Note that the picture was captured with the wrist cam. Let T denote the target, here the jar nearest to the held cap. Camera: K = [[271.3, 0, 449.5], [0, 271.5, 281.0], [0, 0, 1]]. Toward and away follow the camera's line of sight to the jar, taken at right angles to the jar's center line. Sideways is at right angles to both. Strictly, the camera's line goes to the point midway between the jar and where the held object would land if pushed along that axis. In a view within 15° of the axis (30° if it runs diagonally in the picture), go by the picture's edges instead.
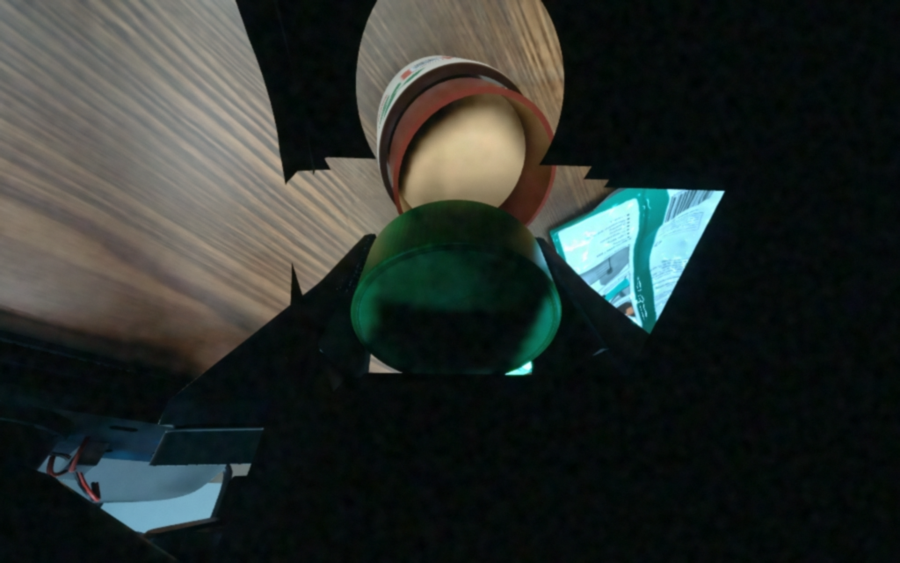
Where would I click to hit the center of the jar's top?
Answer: (477, 188)

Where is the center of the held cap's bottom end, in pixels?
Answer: (454, 281)

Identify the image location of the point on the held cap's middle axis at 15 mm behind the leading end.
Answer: (455, 309)

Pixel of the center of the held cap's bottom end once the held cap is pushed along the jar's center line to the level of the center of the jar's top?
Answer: (448, 262)

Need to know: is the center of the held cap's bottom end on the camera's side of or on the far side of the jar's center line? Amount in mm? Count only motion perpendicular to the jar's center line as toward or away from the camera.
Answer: 24.6 mm to the far side

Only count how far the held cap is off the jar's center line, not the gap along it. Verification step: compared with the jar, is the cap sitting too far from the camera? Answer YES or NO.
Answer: YES

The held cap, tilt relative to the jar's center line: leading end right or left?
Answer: Right

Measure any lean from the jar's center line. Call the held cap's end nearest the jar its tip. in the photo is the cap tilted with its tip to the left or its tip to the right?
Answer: right

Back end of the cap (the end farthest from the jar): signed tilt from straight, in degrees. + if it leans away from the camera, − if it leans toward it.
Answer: -7°

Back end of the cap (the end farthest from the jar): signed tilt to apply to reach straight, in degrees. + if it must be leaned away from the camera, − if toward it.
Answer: 7°
